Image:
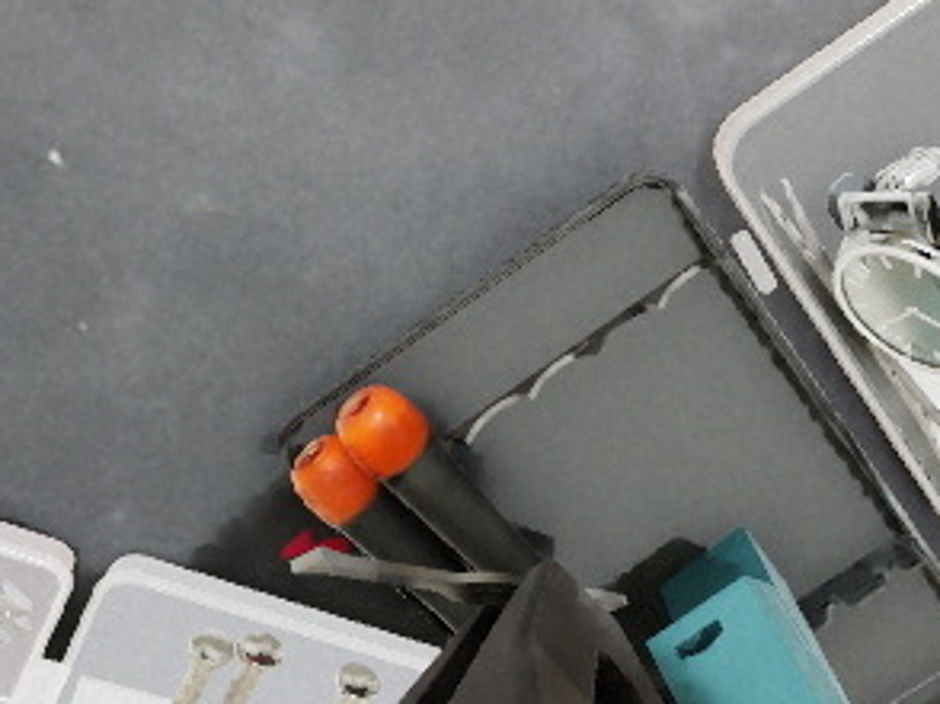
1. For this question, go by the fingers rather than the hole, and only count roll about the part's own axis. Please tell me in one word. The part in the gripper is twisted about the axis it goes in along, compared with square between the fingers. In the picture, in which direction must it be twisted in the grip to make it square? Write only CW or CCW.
CCW

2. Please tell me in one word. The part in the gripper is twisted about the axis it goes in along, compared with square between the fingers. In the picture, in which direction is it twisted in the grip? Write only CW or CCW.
CW

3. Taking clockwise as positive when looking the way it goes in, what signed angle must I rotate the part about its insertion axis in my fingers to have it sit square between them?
-11°

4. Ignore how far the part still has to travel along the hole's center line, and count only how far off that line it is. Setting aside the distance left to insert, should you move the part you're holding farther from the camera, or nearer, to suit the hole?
Nearer

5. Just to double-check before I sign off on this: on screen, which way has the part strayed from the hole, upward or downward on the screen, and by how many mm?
Upward, 2.3 mm

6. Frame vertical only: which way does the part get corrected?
Toward the bottom
